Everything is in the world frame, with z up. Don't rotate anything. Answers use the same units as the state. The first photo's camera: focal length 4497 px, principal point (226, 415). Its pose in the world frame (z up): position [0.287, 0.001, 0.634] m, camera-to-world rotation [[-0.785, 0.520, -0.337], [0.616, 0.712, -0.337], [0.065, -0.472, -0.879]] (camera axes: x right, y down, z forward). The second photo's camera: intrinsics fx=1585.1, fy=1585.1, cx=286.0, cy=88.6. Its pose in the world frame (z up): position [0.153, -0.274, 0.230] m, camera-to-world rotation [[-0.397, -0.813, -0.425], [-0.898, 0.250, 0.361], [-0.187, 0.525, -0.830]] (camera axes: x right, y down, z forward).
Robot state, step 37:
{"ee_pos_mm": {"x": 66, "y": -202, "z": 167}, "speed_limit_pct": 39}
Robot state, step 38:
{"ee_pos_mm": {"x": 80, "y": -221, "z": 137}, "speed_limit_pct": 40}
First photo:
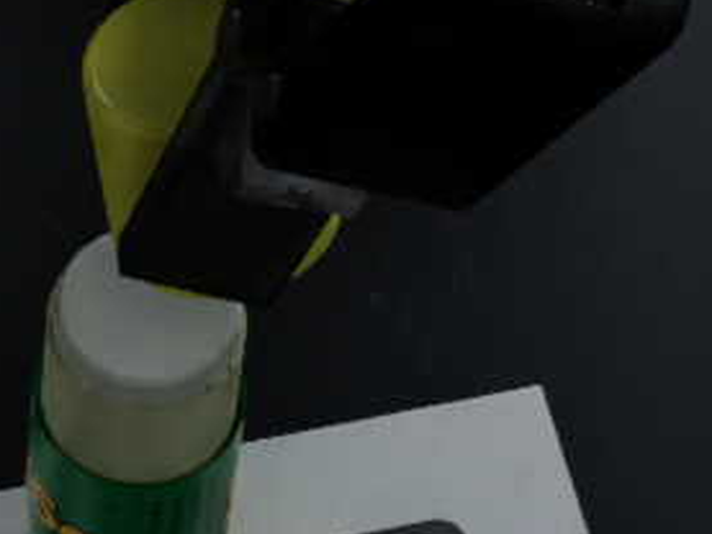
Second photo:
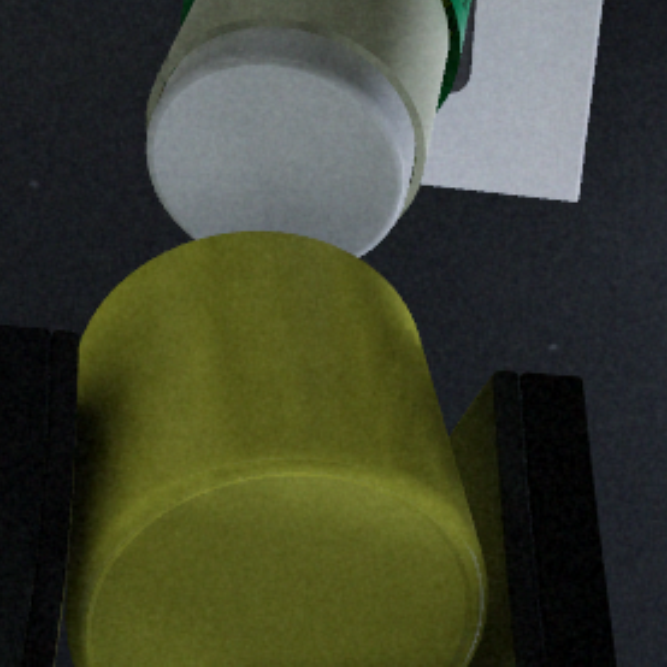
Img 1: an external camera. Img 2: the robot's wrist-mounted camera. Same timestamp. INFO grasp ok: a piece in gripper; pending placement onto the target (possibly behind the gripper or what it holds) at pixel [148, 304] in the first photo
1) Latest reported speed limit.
40%
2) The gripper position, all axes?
{"x": 80, "y": -221, "z": 137}
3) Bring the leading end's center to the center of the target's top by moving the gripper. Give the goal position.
{"x": 90, "y": -224, "z": 120}
